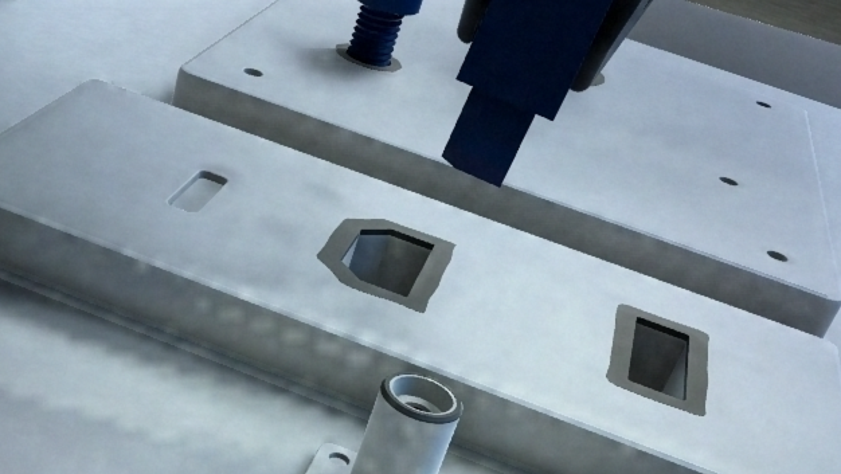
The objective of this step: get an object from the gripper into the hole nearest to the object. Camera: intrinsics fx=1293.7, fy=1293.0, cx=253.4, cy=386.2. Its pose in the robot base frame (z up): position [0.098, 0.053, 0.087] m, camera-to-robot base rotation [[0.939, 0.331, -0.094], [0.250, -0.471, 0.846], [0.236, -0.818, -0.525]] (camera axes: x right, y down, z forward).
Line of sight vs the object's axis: 72 degrees
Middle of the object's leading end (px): [477, 154]
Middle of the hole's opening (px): [387, 257]
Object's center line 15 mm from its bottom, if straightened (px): [518, 38]
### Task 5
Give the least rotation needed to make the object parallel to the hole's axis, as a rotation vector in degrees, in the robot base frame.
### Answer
[1, -5, 0]
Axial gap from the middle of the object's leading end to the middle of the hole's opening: 17.1 mm
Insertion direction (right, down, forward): [-0.24, 0.82, 0.52]
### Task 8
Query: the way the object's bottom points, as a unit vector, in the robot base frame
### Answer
[-0.09, -0.02, -1.00]
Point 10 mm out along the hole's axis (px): [410, 189]
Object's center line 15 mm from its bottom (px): [529, 42]
